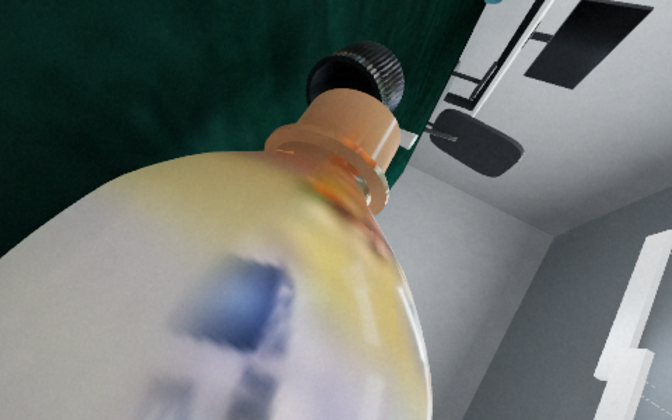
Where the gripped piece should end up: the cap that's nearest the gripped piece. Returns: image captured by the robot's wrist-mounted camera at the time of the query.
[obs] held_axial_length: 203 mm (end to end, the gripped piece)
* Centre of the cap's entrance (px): (340, 101)
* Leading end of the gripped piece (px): (350, 129)
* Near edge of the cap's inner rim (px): (367, 77)
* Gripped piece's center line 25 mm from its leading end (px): (303, 203)
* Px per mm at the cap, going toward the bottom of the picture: 2.9
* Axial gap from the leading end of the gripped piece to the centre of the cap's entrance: 19.7 mm
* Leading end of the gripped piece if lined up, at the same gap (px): (304, 129)
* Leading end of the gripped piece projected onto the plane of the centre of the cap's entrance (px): (387, 97)
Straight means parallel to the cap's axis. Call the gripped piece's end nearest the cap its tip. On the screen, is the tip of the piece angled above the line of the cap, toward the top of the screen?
Yes
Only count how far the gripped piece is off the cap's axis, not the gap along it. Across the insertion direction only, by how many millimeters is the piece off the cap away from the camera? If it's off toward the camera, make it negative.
-14.3 mm
